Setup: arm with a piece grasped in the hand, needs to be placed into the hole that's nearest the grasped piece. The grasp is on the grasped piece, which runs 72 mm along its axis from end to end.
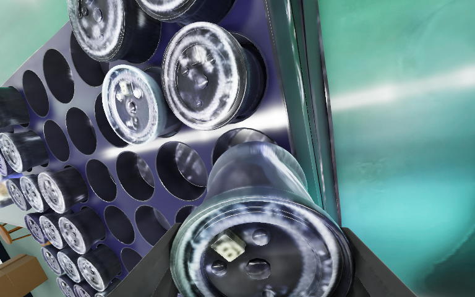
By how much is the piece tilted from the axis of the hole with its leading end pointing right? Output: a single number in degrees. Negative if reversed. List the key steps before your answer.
Leading end at (255,185)
50 mm back along its center line: (257,234)
If it were straight, that would be at (226,228)
The difference has a component of 30.7 px right
At about 1.88 px/mm, that's 30.7 / 1.88 = 16.3 mm
Its back end leans asin(16.3 / 50) = 19° that way, so its leading end points left
Answer: -19
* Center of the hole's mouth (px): (245,166)
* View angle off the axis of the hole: 31°
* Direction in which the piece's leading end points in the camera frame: [0.08, -0.30, 0.95]
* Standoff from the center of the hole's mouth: 30.7 mm
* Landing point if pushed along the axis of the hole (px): (266,169)
